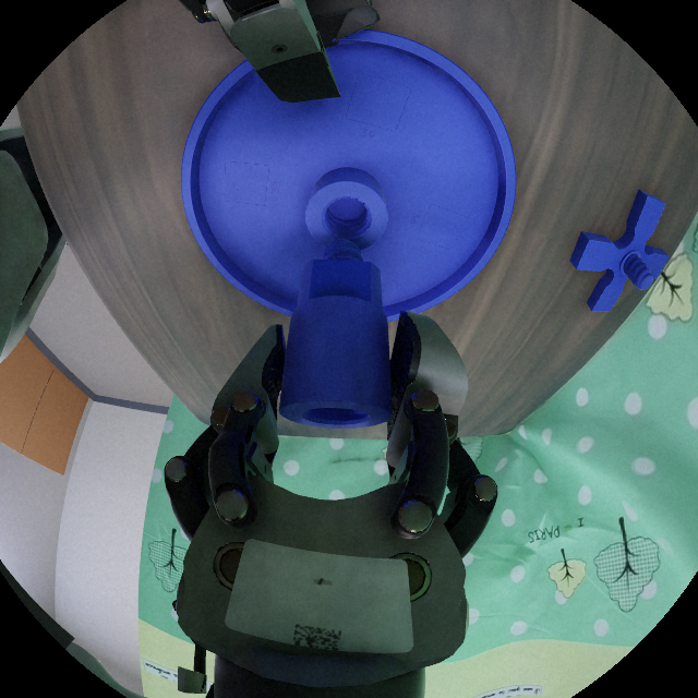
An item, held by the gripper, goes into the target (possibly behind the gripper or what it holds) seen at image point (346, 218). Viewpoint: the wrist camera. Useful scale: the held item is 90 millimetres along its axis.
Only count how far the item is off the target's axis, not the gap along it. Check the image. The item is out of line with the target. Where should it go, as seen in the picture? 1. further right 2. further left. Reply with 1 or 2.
1
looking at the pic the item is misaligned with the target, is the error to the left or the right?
to the left
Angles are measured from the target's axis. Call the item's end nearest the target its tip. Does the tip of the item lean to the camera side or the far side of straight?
It leans to the camera side, by 9.2°.
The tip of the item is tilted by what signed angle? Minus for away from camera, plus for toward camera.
+9.2°
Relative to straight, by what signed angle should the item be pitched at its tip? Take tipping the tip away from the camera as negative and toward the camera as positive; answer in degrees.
-9.2°
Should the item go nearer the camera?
Yes
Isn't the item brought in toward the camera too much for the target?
No
